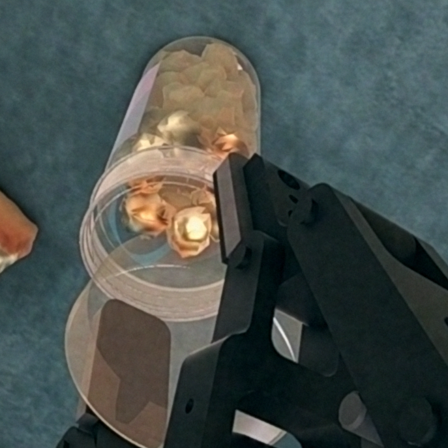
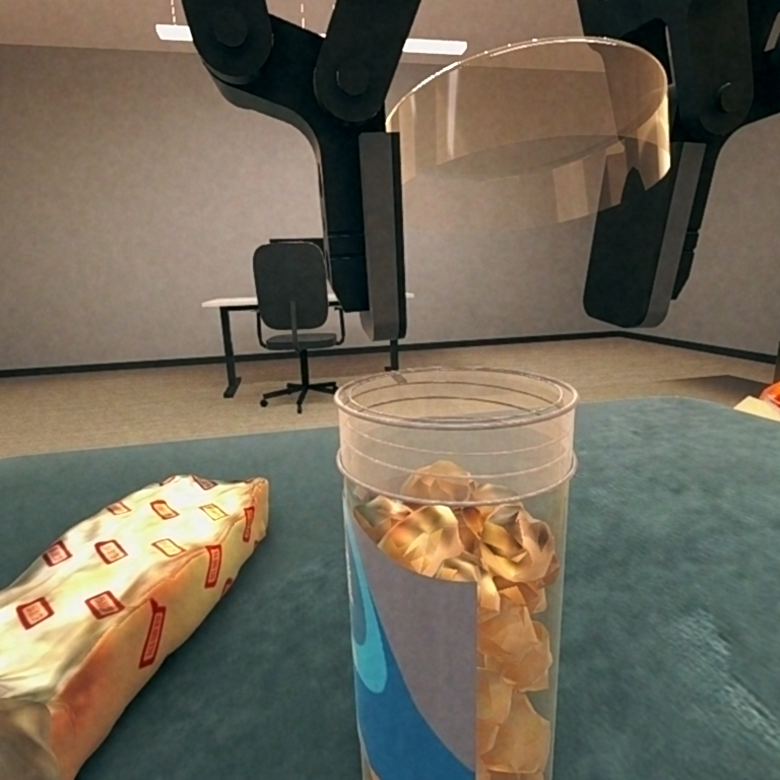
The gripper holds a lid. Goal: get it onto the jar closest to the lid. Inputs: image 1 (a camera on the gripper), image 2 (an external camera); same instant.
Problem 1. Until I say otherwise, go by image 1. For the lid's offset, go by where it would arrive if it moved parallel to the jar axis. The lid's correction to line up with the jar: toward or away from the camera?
Away

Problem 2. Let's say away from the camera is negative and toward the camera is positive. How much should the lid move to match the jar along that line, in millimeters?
-10 mm

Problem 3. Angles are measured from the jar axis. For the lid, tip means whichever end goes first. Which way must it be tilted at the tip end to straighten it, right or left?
left

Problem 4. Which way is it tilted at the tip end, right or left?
right

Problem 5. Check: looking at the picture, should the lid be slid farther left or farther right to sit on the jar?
Farther left

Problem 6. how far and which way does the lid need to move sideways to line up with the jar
9 mm left

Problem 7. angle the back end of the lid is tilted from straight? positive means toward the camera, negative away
+5°
